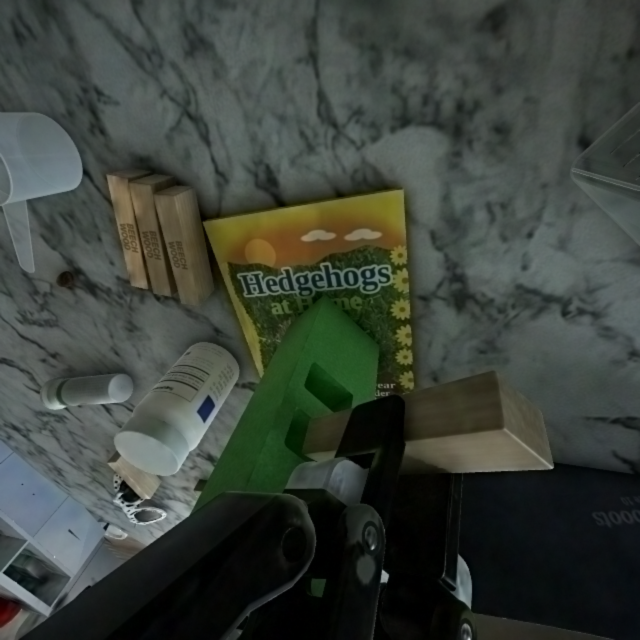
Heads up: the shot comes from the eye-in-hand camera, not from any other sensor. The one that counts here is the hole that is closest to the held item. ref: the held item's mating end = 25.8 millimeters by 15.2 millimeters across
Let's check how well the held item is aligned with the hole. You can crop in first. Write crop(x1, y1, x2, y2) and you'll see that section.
crop(230, 270, 550, 590)
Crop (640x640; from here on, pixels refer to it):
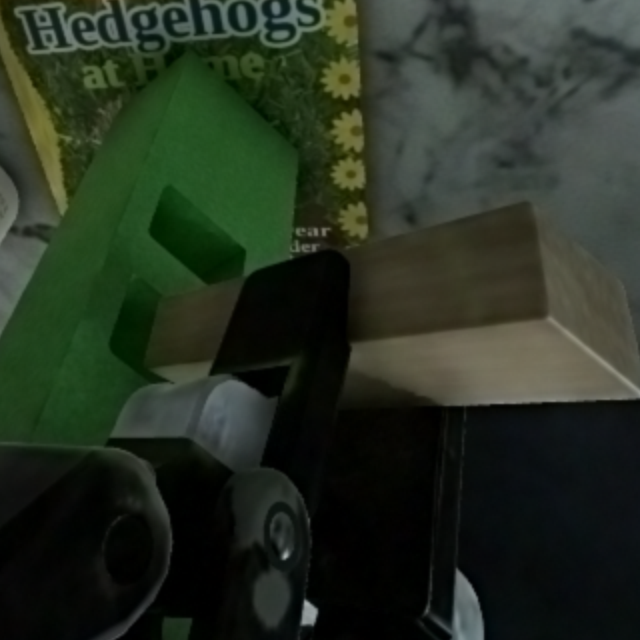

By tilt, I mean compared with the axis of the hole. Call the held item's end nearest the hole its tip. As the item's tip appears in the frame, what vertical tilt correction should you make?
Tip tilted down

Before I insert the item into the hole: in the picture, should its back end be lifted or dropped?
Lifted

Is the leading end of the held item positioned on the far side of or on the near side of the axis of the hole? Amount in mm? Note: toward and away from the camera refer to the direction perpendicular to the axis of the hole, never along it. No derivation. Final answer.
Near side, 1.0 mm

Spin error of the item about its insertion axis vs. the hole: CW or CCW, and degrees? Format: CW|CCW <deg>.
CCW 11

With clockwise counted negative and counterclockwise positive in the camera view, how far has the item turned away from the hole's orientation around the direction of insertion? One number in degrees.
+11°

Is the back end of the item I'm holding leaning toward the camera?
Yes.

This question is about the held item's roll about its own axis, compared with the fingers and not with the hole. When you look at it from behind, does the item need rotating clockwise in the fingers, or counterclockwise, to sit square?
clockwise

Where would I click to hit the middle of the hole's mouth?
[173, 350]

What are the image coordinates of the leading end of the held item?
[196, 356]

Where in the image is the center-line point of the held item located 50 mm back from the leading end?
[404, 321]

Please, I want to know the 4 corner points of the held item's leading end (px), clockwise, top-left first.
[158, 297], [244, 345], [233, 415], [139, 369]

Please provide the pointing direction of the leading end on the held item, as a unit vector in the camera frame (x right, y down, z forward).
[-0.63, 0.38, 0.68]

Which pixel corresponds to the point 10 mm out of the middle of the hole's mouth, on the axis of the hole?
[206, 334]

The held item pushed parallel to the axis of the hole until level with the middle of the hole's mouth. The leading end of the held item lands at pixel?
[176, 365]

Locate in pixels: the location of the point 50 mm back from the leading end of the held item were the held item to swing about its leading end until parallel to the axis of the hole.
[400, 256]
